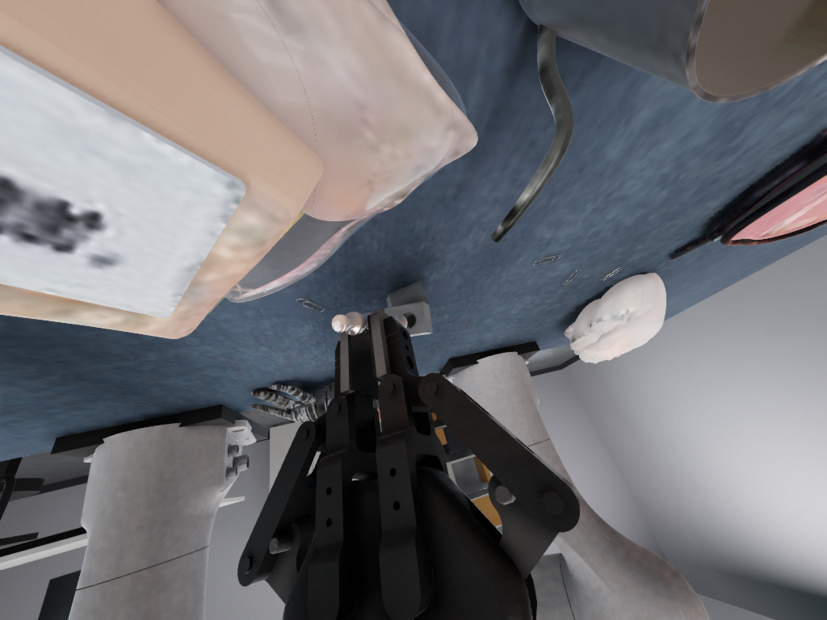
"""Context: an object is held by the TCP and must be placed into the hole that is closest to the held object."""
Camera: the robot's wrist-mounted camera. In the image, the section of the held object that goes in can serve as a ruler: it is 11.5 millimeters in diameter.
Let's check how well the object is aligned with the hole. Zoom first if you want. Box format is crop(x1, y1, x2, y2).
crop(360, 260, 460, 360)
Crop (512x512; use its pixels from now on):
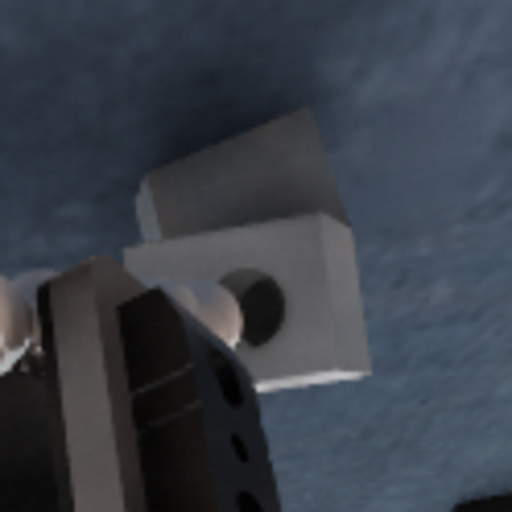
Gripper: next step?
Swing the object's rear end 4° toward the top of the picture, pivoting on its leading end. Move the object 3.3 mm toward the top of the picture and 1.3 mm toward the viewer. Then guide it straight in.
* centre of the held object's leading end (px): (205, 321)
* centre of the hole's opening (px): (246, 308)
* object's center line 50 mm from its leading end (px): (43, 323)
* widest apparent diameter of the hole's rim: 81 px
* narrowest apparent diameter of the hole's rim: 76 px
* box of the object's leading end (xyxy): [168, 281, 243, 362]
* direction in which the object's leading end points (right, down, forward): [0.30, 0.04, 0.95]
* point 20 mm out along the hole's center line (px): (202, 296)
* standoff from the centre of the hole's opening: 12.6 mm
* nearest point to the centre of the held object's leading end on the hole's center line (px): (219, 301)
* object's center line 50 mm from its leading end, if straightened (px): (52, 290)
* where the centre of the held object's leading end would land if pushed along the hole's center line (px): (233, 327)
